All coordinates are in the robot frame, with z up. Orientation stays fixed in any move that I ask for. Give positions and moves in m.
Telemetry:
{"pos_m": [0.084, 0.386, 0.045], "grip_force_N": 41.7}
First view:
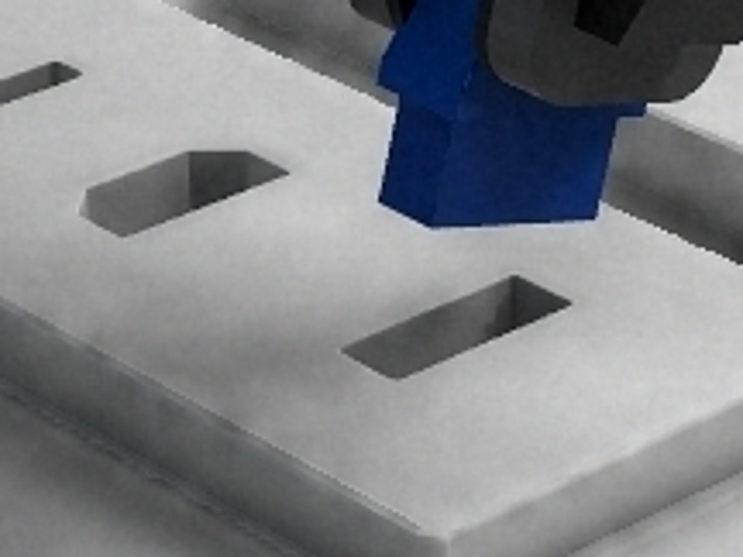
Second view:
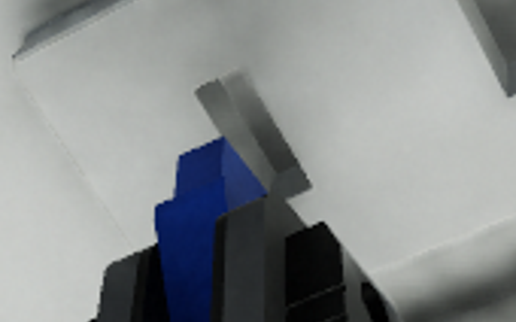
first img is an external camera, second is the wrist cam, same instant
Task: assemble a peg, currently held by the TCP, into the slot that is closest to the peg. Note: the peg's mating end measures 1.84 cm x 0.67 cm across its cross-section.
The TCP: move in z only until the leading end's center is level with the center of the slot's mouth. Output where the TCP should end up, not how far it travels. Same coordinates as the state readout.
[0.084, 0.386, 0.035]

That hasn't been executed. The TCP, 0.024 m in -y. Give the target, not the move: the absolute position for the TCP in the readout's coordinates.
[0.084, 0.362, 0.045]
